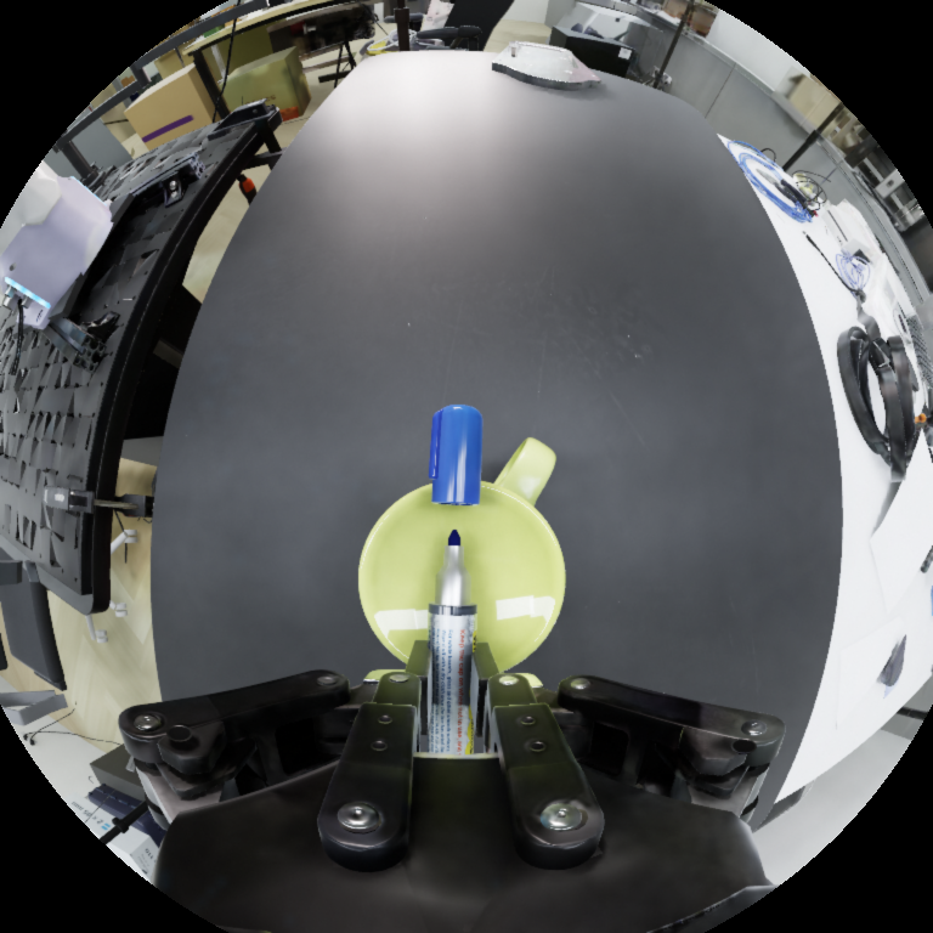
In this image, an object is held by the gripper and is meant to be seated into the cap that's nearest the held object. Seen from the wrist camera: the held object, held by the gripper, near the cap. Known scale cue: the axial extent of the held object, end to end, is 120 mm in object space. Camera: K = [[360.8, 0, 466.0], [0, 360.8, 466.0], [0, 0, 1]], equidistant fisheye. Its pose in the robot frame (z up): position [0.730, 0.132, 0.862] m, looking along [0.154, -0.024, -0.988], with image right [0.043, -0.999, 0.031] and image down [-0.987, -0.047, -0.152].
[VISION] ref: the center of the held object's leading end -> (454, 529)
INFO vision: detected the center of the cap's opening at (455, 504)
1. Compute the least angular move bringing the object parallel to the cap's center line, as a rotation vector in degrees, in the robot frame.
[0, -6, -1]
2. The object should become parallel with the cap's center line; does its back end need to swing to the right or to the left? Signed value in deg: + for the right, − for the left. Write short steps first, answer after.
Leading end at (454, 529)
50 mm back along its center line: (451, 662)
If it were straight, that would be at (449, 657)
The difference has a component of 2.2 px to the right
At about 2.69 px/mm, that's 2.2 / 2.69 = 0.8 mm
Its back end leans asin(0.8 / 50) = 1° that way, so its leading end points to the left
Final answer: -1
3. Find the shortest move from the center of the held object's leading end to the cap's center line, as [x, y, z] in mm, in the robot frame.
[0.0, 0.1, 1.8]
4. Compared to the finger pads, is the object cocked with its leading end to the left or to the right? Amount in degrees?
0°
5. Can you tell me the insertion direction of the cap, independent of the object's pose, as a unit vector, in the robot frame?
[1.00, 0.00, 0.00]
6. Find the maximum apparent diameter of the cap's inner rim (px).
36 px
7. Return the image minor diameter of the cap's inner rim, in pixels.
2 px
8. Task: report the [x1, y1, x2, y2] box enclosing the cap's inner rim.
[437, 502, 473, 505]
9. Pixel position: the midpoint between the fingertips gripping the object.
(451, 663)
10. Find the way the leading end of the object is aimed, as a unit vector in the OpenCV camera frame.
[0.02, -0.96, 0.26]
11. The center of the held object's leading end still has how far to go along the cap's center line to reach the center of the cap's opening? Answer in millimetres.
9.2 mm
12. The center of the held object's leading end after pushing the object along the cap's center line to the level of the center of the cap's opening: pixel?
(455, 504)
